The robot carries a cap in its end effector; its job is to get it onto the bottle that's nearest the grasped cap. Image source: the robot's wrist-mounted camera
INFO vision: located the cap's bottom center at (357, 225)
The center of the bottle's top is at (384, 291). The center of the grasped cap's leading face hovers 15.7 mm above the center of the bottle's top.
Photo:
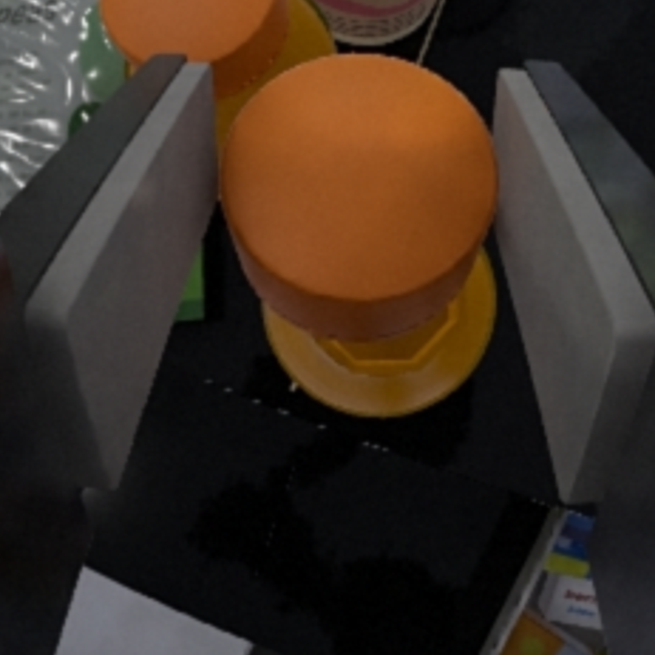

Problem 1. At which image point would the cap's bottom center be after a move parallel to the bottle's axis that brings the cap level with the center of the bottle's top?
(358, 239)
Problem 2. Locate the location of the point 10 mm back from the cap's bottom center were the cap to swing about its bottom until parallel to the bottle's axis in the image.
(356, 213)
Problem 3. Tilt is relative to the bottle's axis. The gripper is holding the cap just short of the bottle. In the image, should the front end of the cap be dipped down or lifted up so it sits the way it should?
up
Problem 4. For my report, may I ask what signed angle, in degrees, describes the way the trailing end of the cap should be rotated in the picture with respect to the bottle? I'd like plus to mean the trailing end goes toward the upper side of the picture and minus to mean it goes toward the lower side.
-15°
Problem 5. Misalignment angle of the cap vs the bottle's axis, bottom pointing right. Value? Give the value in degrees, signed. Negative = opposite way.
-1
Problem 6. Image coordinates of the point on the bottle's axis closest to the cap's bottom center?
(387, 285)
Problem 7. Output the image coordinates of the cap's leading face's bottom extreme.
(358, 344)
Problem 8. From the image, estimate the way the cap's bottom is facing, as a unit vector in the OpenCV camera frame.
[0.00, 0.44, 0.90]
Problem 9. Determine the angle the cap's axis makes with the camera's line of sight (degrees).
22
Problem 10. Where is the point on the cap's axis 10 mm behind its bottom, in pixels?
(358, 193)
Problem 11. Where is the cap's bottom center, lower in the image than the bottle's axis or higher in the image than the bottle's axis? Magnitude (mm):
8 mm higher
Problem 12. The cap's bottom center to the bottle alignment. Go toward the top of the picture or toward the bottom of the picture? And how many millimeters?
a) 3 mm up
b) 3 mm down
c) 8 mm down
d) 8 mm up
c
